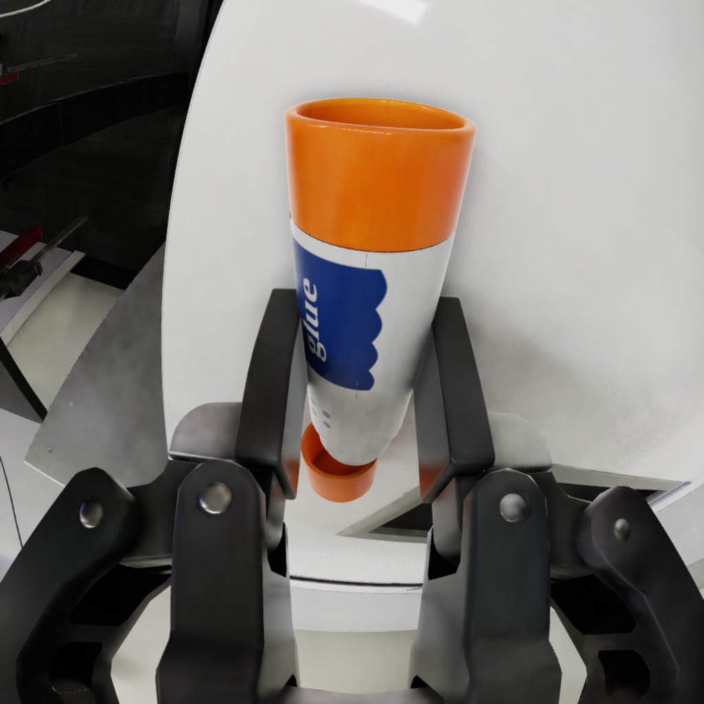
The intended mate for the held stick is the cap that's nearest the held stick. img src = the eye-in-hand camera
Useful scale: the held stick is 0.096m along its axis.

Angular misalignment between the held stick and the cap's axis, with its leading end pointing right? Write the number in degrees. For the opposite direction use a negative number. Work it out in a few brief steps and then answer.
Leading end at [354, 436]
50 mm back along its center line: [364, 332]
If it were straight, that would be at [360, 320]
The difference has a component of 3.5 px right
At about 4.56 px/mm, that's 3.5 / 4.56 = 0.8 mm
Its back end leans asin(0.8 / 50) = 1° that way, so its leading end points left
Final answer: -1
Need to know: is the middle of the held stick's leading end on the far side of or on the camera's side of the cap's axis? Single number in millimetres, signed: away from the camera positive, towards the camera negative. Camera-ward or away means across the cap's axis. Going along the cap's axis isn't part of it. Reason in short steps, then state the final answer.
Leading end at [354, 436], cap at [340, 443]
Gap along the axis ≈ 4.6 mm
Pushed straight in, it lands at [354, 443]
Its miss has a component of 0.6 px away from the camera
Scale that way ≈ 2.52 px/mm
Offset = 0.6 / 2.52 = 0.2 mm
Final answer: +0.2
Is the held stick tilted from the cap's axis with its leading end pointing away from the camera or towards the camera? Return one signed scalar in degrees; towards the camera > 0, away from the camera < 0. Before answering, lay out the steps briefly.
If it were straight, the held stick would be seen about 30° from end-on
It's seen about 26° from end-on
Its back end leans 30 - 26 = 4° towards the camera, so its leading end points away from the camera
Final answer: -4
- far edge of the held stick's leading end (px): [355, 409]
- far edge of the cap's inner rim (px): [341, 414]
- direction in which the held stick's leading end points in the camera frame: [-0.03, 0.65, 0.76]
